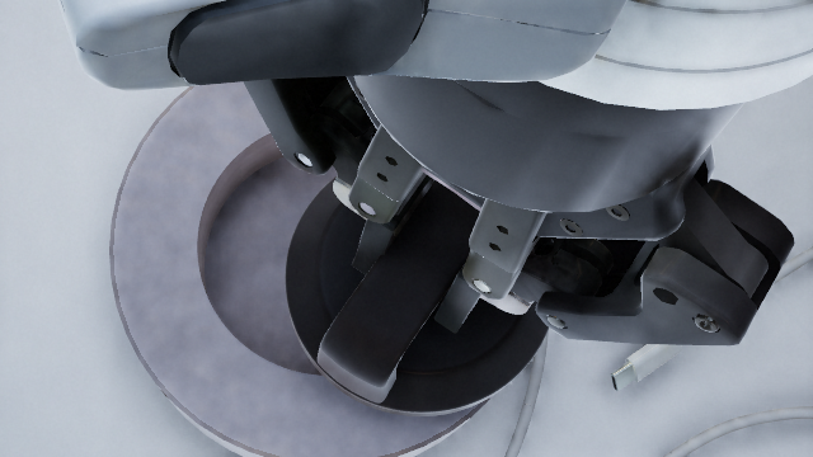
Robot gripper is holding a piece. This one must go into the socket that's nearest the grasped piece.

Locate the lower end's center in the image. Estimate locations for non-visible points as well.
(420,284)

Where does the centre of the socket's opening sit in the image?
(331,244)

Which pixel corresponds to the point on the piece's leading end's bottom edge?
(420,418)

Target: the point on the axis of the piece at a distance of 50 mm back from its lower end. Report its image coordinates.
(433,250)

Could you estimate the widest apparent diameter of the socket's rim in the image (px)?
268 px

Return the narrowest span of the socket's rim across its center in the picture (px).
255 px

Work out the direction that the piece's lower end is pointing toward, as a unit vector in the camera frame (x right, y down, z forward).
[-0.06, 0.22, 0.97]

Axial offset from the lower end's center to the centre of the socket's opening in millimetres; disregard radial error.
Hard to tell from nearly end-on: about 0 to 41 mm. A side view would settle it.

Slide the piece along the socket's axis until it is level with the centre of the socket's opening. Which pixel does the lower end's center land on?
(419,286)

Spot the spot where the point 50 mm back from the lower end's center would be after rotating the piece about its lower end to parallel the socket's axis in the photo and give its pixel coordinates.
(435,247)

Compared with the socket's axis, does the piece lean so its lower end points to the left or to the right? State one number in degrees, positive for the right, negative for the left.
+1

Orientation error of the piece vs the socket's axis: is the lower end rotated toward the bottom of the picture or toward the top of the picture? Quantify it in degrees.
up, 1 deg

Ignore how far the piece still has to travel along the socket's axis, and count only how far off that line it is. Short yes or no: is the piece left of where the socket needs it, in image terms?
No

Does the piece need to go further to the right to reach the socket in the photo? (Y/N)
N

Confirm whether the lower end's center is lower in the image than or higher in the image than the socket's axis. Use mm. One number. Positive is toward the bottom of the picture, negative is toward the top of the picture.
+12.3

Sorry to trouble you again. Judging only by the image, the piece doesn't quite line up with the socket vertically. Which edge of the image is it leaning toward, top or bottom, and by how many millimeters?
Bottom, 12.3 mm
